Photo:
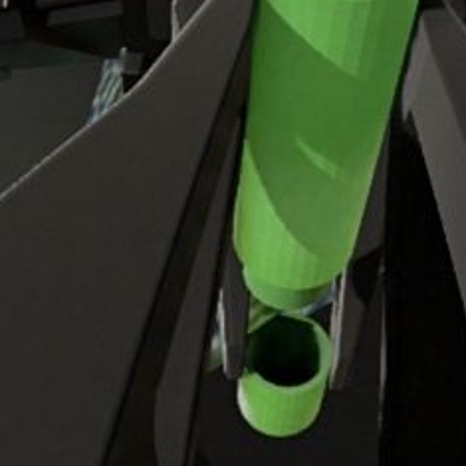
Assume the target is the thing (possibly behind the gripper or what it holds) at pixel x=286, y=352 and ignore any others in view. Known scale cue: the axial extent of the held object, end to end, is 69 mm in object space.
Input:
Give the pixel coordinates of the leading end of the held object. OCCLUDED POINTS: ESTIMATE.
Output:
x=287, y=271
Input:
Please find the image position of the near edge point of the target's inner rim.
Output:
x=281, y=387
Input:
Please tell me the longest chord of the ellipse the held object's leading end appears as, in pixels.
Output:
89 px
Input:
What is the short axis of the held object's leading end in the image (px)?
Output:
74 px
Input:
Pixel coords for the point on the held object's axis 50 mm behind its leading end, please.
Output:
x=323, y=55
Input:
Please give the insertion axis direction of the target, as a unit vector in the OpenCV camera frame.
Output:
[-0.08, 0.56, 0.83]
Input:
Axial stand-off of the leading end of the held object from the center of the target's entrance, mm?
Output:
40 mm
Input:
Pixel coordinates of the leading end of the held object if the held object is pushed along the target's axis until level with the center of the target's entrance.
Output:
x=273, y=373
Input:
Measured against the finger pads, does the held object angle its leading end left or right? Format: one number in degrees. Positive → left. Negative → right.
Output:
0
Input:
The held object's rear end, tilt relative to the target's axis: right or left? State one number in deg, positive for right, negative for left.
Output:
1
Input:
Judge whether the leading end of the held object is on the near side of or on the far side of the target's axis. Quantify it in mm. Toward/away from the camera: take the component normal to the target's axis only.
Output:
Near side, 5 mm
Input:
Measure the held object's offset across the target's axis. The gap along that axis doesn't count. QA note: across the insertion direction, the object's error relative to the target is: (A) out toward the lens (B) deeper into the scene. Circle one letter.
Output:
A
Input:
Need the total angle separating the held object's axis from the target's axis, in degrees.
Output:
1°
